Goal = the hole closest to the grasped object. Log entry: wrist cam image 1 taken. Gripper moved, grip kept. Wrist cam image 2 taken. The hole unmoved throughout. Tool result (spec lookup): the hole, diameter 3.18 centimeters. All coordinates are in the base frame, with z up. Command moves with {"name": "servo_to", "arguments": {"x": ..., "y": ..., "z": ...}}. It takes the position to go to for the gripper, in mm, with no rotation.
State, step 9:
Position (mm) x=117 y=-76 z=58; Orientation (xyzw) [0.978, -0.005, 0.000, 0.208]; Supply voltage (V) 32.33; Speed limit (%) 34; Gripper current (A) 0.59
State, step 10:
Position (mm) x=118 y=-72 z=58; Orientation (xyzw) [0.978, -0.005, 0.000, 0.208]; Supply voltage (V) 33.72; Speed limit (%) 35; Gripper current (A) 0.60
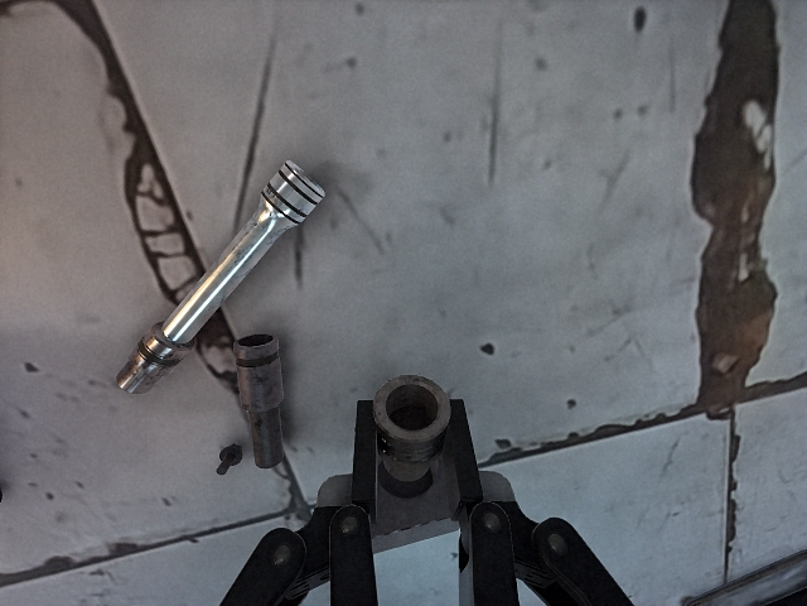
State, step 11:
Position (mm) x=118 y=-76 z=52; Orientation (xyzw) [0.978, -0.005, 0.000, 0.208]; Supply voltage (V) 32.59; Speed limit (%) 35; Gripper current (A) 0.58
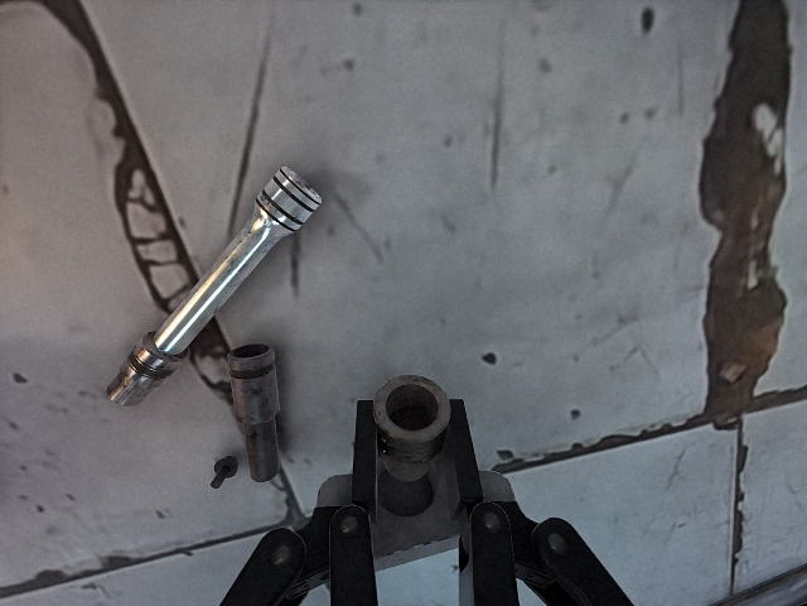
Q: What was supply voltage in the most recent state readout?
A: 32.59 V
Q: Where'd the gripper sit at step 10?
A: x=118 y=-72 z=58
